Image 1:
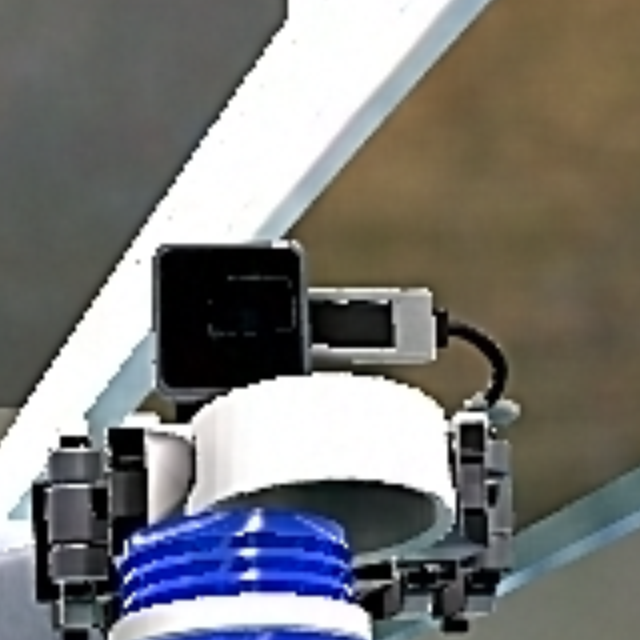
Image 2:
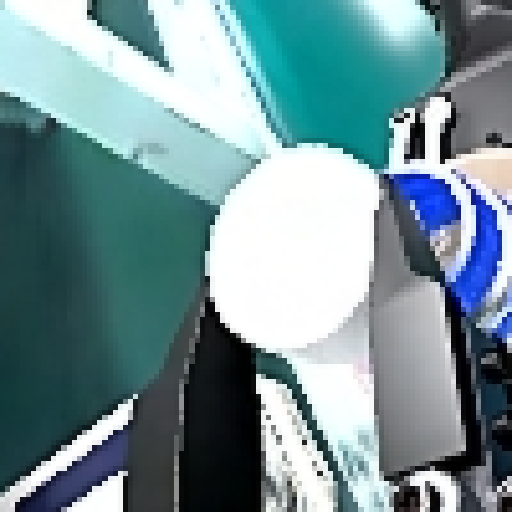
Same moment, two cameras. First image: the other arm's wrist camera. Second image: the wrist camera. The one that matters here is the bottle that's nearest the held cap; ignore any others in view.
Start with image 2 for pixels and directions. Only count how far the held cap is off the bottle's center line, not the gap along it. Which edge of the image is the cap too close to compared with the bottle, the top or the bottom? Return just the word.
bottom
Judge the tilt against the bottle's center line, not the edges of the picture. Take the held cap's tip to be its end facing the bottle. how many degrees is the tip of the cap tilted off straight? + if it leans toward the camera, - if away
-3°
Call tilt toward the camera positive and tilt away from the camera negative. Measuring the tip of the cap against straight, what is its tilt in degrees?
-3°
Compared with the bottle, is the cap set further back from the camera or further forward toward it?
Further back
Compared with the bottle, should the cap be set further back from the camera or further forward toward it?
Further forward
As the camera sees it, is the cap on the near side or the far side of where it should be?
the far side
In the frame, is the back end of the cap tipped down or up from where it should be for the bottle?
down
